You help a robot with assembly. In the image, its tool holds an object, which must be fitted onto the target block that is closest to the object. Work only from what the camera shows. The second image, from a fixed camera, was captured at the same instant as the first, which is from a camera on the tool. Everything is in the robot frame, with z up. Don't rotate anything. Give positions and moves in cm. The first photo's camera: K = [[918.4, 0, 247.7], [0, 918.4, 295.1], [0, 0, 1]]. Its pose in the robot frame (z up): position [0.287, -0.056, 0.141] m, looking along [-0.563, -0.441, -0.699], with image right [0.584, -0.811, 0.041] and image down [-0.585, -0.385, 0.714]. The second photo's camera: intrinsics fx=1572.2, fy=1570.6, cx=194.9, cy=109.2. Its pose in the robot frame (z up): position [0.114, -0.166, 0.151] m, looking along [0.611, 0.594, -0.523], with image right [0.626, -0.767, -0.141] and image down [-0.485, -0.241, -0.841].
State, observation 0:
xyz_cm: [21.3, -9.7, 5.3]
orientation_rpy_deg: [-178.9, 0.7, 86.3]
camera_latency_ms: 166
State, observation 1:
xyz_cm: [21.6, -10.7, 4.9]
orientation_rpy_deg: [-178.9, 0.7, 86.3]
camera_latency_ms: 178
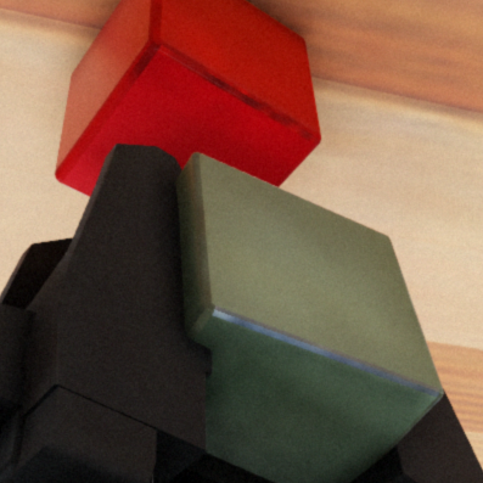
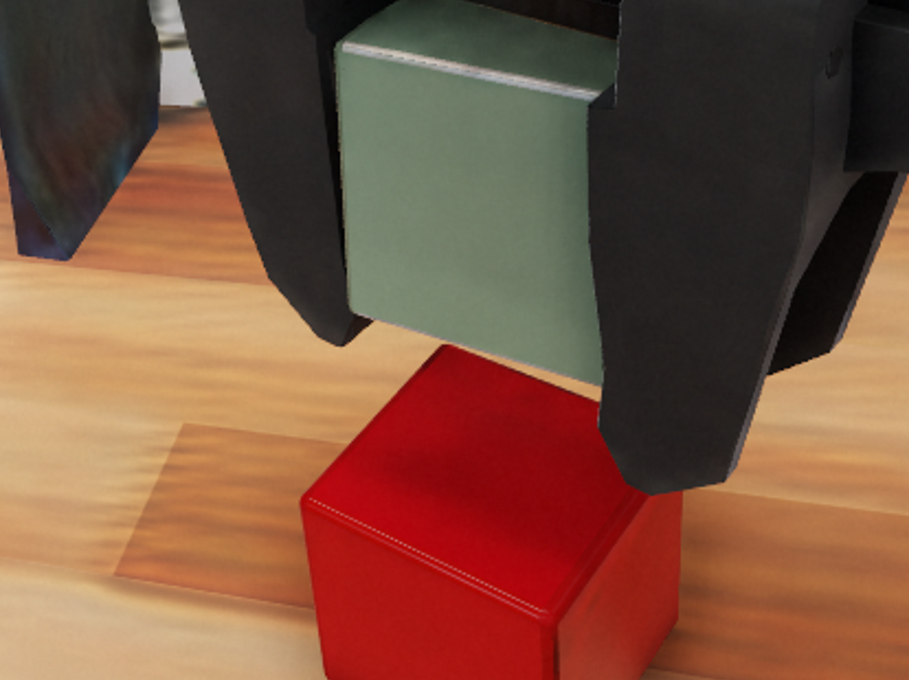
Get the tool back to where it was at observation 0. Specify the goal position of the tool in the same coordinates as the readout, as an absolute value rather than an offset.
[21.3, -9.7, 5.3]
